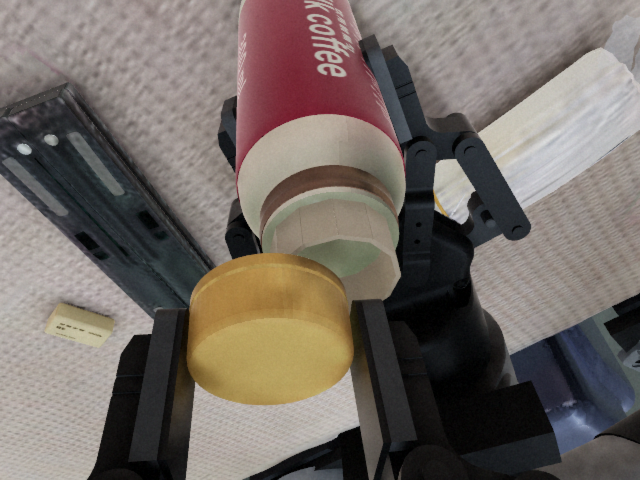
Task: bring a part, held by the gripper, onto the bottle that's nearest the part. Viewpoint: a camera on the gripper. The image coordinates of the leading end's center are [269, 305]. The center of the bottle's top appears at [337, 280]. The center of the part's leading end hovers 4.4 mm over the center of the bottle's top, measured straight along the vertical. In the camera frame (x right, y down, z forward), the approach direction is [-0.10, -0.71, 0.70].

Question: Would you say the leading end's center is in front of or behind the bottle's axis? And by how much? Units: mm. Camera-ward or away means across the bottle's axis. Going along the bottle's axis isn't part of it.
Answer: 2 mm behind
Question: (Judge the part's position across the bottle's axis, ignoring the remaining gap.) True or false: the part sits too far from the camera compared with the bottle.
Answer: True
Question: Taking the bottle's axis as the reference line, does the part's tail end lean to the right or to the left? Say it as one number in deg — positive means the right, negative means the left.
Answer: 0
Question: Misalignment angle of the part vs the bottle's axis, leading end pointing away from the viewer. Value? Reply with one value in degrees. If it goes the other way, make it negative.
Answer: 0
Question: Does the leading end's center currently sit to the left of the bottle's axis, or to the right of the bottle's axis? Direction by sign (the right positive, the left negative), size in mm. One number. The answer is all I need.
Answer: -18
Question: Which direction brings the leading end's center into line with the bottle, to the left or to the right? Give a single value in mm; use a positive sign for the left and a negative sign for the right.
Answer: -18
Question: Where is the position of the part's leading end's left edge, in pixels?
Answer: [192, 313]
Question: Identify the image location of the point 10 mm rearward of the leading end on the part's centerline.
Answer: [270, 338]
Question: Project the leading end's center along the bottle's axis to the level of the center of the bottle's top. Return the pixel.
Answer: [269, 292]
